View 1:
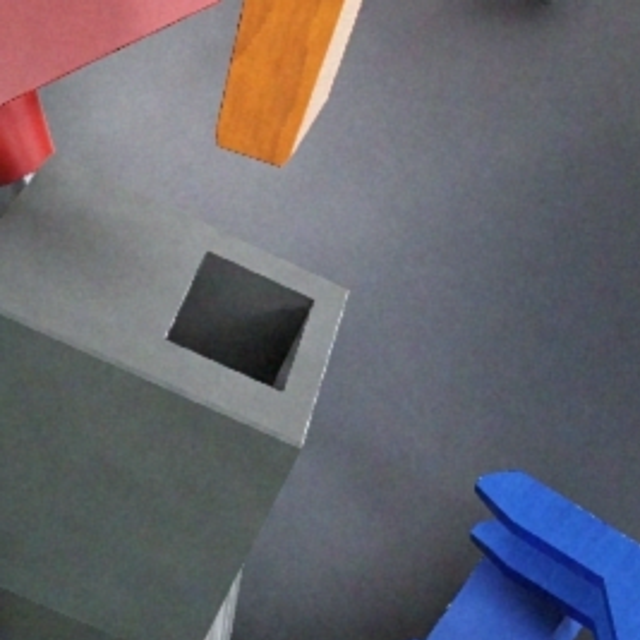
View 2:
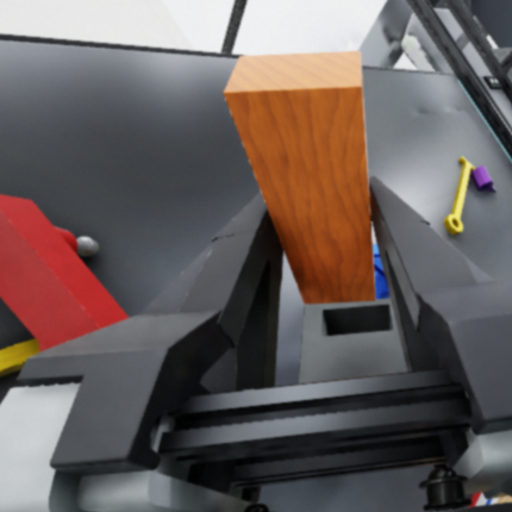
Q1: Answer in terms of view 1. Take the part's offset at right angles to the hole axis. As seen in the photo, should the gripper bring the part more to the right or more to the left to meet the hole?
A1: It should bring it more to the right.
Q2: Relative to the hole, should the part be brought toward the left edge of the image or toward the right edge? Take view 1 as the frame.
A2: It should be brought toward the right edge.
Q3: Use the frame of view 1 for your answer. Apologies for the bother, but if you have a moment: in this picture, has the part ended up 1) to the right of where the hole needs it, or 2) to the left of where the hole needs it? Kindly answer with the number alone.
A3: 2
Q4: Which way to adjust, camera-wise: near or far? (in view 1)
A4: Near.
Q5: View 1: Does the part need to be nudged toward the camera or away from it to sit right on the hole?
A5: Toward it
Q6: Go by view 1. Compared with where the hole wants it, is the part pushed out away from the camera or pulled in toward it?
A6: Pushed out
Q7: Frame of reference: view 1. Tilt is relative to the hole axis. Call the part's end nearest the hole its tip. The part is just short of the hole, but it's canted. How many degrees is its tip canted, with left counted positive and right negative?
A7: -9°
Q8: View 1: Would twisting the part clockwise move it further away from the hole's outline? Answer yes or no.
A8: Yes
